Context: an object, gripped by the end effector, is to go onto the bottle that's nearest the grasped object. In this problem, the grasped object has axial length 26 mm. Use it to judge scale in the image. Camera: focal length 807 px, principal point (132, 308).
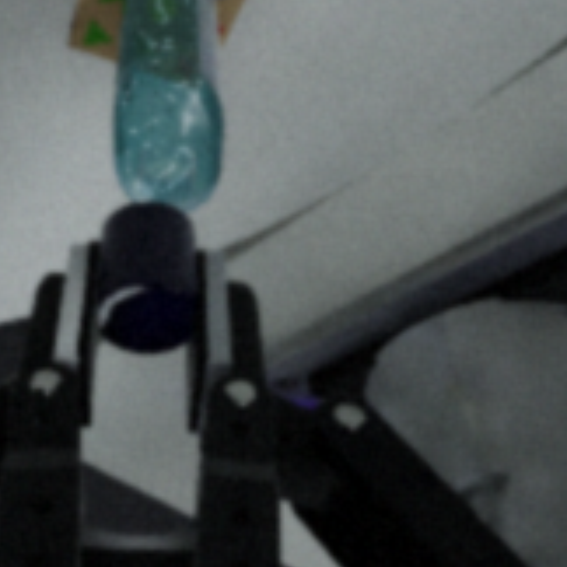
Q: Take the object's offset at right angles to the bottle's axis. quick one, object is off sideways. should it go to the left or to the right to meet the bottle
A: to the right
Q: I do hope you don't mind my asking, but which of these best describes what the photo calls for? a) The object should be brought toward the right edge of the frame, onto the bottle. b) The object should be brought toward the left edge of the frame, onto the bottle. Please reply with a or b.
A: a
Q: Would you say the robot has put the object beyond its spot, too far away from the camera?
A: No
